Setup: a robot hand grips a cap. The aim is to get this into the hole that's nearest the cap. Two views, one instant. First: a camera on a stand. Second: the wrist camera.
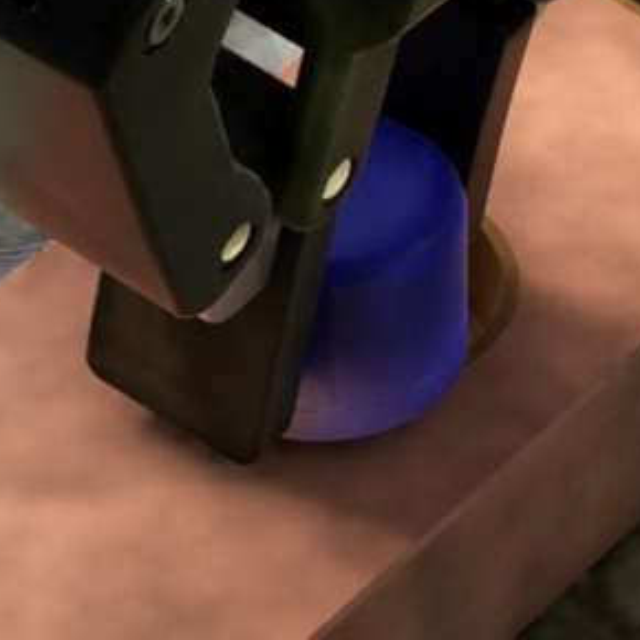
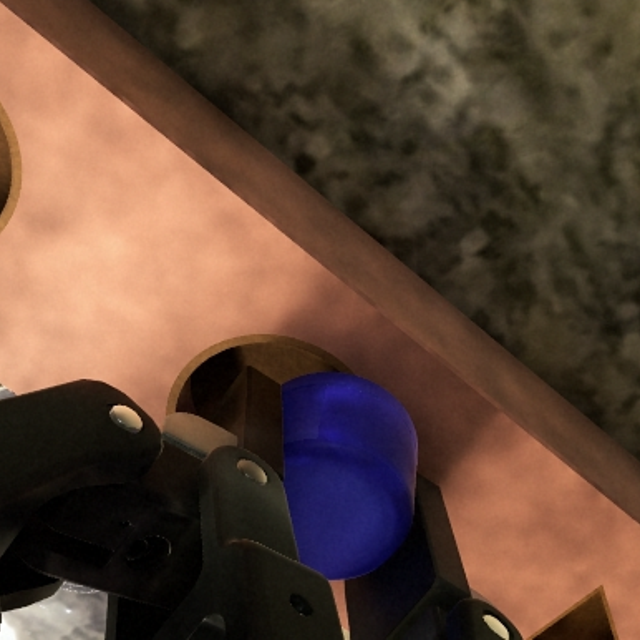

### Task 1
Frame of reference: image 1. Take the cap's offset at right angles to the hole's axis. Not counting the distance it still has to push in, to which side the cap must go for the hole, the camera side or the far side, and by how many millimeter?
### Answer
To the far side, 11.7 mm.
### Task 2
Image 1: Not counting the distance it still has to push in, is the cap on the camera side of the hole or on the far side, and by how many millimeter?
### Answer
On the camera side, 11.7 mm.
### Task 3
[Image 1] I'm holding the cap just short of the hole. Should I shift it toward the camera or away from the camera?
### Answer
I should shift it away from the camera.
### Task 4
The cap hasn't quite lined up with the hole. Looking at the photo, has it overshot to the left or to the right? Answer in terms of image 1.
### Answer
It has overshot to the left.
